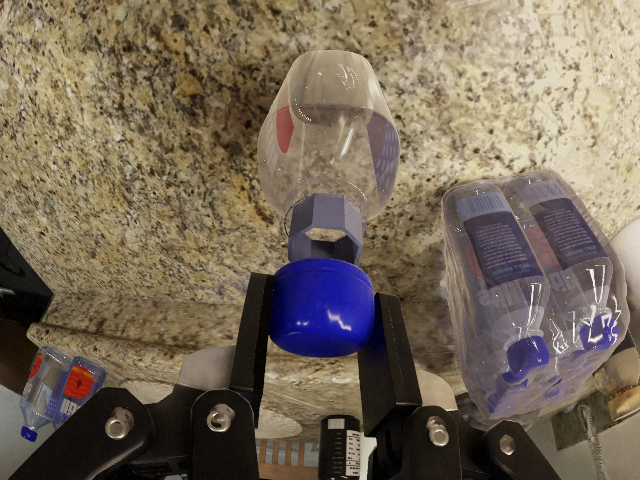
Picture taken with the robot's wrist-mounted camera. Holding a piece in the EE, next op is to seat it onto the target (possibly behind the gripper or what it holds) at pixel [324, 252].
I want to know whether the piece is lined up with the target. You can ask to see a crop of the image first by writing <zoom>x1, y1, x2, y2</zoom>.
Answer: <zoom>240, 180, 460, 400</zoom>
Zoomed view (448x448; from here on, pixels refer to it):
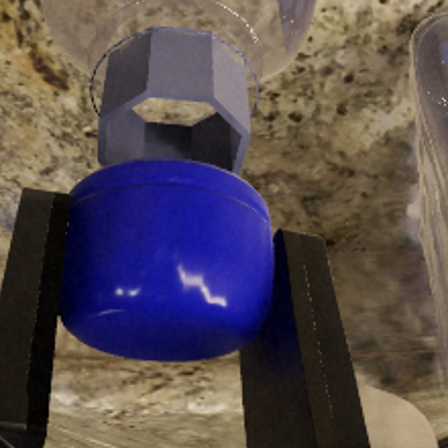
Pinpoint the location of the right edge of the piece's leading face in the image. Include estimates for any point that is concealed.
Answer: [267, 215]
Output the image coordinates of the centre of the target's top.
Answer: [171, 148]
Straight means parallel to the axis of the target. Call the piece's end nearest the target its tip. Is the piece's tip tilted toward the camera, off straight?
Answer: Yes.
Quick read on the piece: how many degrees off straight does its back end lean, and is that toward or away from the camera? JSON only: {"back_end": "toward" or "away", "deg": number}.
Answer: {"back_end": "away", "deg": 8}
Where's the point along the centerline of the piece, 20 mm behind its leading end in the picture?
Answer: [159, 335]
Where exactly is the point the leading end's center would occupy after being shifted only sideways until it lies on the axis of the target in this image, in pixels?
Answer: [168, 211]
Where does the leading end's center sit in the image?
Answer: [166, 210]
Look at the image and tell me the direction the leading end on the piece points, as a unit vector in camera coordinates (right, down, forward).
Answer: [0.05, -0.80, 0.60]
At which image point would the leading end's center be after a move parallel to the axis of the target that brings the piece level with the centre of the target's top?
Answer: [170, 148]
